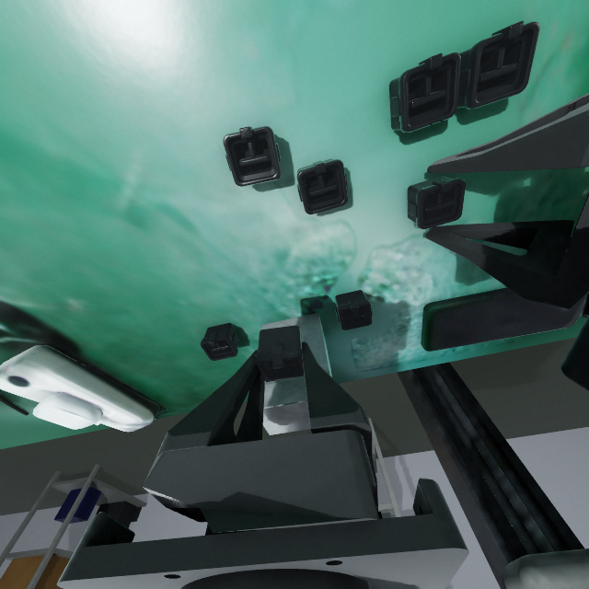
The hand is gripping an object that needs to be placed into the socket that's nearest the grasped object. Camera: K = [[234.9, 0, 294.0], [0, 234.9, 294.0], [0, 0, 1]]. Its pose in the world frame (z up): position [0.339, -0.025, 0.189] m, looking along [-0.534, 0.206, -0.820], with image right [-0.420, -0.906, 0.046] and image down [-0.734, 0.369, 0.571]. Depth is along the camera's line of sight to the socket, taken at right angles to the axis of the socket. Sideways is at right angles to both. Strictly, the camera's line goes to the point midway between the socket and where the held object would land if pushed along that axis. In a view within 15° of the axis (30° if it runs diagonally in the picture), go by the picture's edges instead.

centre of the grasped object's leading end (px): (286, 363)
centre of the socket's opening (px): (283, 366)
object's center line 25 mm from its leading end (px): (279, 345)
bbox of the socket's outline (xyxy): [264, 352, 303, 381]
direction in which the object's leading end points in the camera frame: [0.17, 0.66, 0.73]
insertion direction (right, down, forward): [0.24, 0.79, 0.56]
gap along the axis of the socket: 26.5 mm
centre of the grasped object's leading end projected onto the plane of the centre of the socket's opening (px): (295, 384)
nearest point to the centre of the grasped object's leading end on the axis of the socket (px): (274, 345)
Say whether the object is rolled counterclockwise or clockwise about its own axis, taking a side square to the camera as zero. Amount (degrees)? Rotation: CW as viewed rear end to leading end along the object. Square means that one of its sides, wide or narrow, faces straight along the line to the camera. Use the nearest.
clockwise, 21 degrees
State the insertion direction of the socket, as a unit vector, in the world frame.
[-0.98, 0.19, 0.00]
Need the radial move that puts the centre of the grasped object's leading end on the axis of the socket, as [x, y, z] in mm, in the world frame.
[1.8, 9.1, -19.1]
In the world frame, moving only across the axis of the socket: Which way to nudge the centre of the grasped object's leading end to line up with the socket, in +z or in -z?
-z
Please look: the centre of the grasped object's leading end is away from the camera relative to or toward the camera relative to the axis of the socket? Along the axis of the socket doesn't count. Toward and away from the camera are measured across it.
toward
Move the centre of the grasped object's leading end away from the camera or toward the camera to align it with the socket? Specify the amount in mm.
away, 21.0 mm
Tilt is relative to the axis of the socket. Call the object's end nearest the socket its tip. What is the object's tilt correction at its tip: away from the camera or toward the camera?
The tip needs 13° toward the camera.
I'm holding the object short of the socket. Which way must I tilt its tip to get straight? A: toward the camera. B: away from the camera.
A
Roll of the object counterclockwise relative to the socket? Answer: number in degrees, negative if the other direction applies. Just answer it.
-2
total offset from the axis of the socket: 21.3 mm
